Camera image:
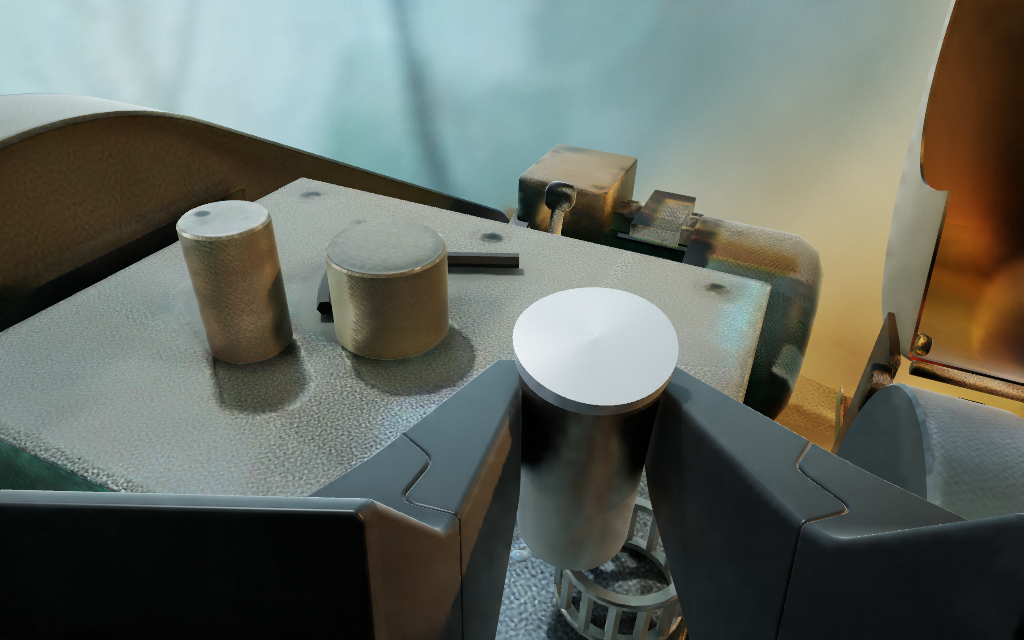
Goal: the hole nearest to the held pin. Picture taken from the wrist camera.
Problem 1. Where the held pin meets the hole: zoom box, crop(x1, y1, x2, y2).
crop(320, 90, 870, 640)
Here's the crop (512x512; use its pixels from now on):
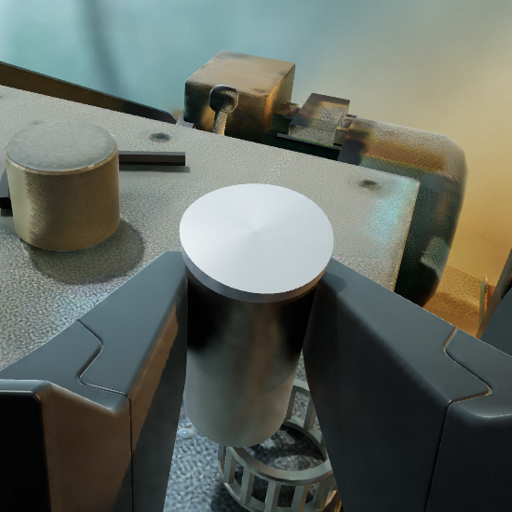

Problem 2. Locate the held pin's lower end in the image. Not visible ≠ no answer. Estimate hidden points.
(234, 399)

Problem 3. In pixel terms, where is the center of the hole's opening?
(285, 423)

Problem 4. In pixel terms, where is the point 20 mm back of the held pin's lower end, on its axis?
(242, 338)

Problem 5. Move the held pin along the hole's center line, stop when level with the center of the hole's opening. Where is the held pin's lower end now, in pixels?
(233, 414)

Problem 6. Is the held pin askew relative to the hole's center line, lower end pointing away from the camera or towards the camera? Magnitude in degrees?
10 degrees away

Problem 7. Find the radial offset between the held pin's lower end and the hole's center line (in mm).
10.1
